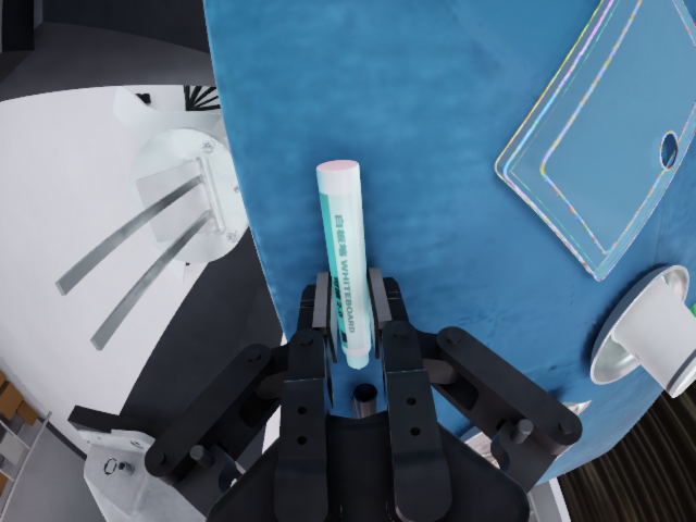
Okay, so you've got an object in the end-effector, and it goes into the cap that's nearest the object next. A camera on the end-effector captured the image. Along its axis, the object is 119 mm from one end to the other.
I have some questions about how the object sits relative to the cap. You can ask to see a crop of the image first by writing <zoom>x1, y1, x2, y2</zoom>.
<zoom>310, 290, 440, 420</zoom>
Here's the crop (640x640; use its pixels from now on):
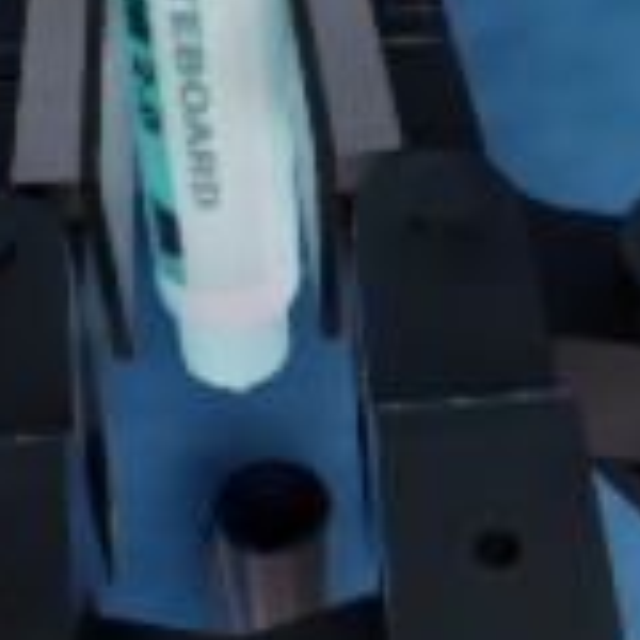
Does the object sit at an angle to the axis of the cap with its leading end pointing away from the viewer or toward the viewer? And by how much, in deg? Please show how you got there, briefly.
Leading end at (240,384)
50 mm back along its center line: (206,79)
If it were straight, that would be at (204,60)
The difference has a component of 18.4 px toward the viewer
At about 6.2 px/mm, that's 18.4 / 6.2 = 3.0 mm
Its rear end leans asin(3.0 / 50) = 3° that way, so its leading end points away from the viewer
So: away, 3°
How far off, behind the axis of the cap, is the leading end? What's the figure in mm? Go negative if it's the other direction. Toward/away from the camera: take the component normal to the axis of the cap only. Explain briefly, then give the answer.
Leading end at (240,384), cap at (271,505)
Gap along the axis ≈ 29.4 mm
Pushed straight in, it lands at (255,521)
Its miss has a component of 13.9 px toward the viewer
Scale that way ≈ 5.89 px/mm
Offset = 13.9 / 5.89 = 2.4 mm
So: -2.4
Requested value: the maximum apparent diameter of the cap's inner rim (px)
102 px
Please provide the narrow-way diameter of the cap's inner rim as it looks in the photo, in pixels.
81 px
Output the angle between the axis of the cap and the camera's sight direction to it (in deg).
35°
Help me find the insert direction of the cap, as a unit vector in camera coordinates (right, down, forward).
[0.09, 0.86, 0.49]
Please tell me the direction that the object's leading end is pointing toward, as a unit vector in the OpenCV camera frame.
[0.09, 0.83, 0.54]
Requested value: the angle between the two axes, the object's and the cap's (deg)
3°
